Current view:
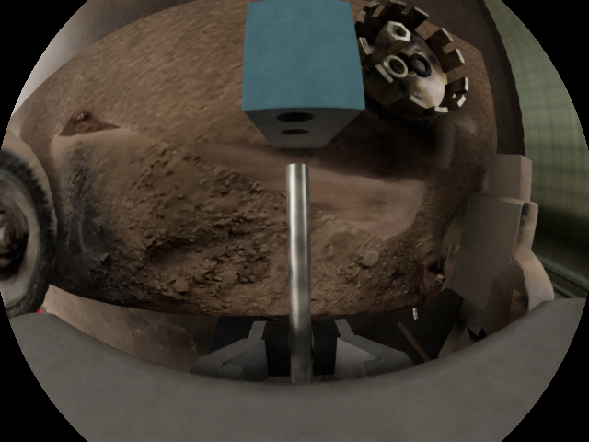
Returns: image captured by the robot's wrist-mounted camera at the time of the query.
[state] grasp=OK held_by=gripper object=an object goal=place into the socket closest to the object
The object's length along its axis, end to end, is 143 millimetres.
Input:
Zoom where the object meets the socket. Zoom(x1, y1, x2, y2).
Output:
zoom(230, 70, 410, 250)
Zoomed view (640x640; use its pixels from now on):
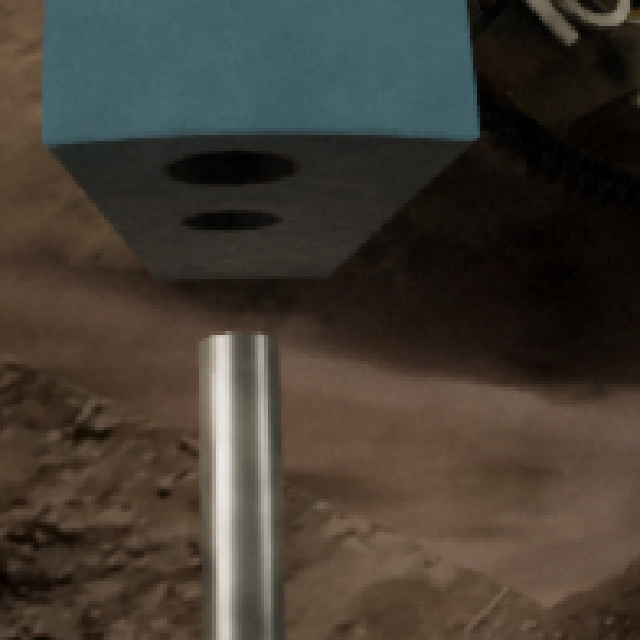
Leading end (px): (238, 344)
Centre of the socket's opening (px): (231, 169)
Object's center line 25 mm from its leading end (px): (243, 576)
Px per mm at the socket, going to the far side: 2.4
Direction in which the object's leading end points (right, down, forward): [-0.02, -1.00, 0.01]
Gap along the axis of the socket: 19.8 mm
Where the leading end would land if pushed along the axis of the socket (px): (233, 168)
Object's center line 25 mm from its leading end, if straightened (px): (244, 568)
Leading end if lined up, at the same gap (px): (237, 344)
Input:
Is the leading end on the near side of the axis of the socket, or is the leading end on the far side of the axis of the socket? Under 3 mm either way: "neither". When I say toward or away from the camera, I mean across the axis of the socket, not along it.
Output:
neither
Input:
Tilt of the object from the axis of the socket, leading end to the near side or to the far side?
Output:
Far side
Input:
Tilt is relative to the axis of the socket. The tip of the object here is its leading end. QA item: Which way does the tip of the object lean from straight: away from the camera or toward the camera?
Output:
The tip leans 14° away from the camera.
